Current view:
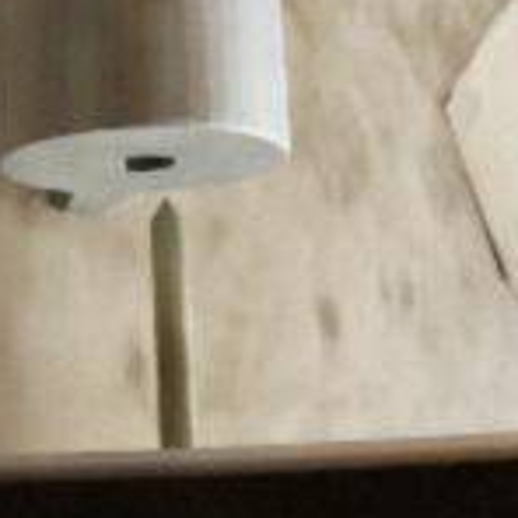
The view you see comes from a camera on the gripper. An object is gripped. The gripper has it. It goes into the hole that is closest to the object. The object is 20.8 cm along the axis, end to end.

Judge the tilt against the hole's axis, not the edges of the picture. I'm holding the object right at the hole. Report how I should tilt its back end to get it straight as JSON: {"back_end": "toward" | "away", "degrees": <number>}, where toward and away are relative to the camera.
{"back_end": "away", "degrees": 8}

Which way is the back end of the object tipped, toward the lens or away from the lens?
Toward the lens

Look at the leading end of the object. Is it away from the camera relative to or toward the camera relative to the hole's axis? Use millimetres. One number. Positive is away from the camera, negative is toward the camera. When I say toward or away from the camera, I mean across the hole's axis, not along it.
0.2

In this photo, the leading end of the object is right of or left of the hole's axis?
Right

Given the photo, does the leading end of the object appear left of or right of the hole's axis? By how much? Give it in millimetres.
Right, 2.3 mm

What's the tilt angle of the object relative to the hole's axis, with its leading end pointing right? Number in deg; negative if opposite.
0
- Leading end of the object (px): (166, 195)
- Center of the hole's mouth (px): (143, 163)
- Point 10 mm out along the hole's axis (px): (147, 255)
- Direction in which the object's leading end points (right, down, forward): [-0.05, -0.96, 0.29]
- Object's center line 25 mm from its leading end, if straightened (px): (177, 431)
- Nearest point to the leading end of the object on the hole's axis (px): (144, 196)
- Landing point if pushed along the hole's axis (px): (164, 162)
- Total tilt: 8°
